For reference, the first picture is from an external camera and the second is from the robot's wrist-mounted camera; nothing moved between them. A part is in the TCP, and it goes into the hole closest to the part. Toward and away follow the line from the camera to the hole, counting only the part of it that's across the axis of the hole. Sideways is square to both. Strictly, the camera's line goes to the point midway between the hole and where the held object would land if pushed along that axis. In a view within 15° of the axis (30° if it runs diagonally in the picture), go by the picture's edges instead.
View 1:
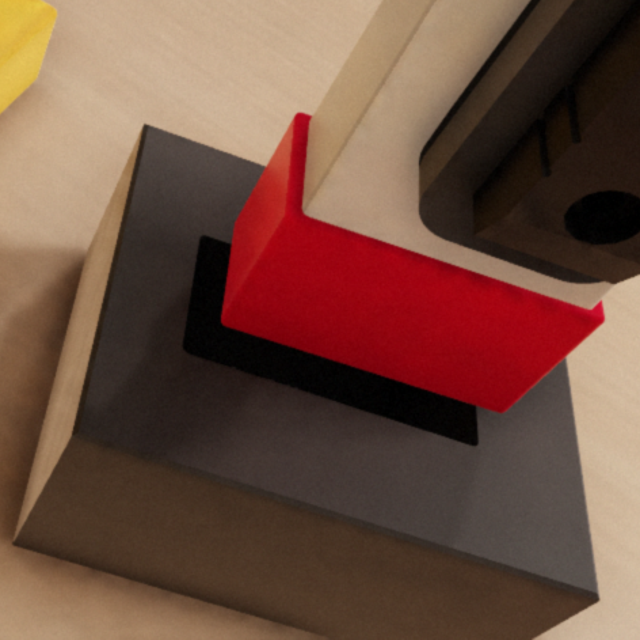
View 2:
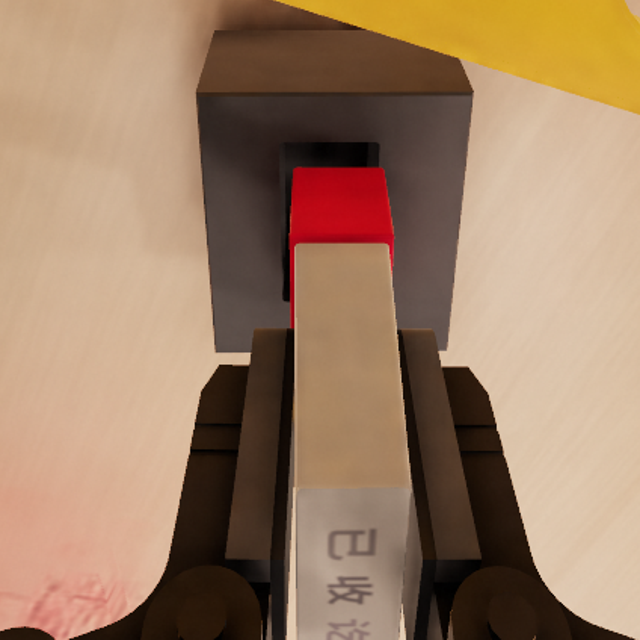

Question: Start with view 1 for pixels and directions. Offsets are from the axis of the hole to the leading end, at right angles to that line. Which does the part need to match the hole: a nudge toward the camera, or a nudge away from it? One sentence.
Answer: It needs a nudge toward the camera.

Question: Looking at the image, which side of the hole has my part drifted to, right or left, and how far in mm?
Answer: Right, 1 mm
